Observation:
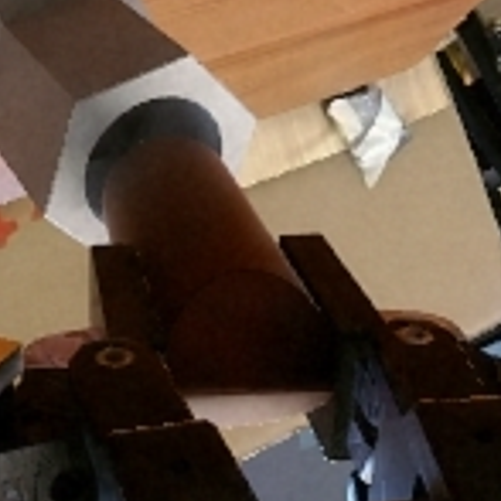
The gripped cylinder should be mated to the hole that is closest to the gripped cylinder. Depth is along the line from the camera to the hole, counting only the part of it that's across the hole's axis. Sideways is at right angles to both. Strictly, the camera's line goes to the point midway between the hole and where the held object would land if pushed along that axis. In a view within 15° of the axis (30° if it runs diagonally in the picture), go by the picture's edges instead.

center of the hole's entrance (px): (155, 167)
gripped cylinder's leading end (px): (167, 198)
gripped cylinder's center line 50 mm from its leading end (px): (216, 310)
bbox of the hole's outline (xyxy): [84, 97, 221, 234]
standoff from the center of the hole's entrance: 11 mm
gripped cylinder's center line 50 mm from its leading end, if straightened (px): (301, 343)
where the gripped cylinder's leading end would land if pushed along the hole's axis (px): (143, 172)
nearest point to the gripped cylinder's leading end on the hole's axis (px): (180, 193)

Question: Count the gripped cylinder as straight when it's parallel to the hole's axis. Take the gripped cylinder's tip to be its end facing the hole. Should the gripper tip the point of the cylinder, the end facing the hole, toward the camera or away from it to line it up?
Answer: Toward the camera

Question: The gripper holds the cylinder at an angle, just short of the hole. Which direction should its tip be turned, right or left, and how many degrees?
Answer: Left, 7 degrees
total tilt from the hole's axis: 21°
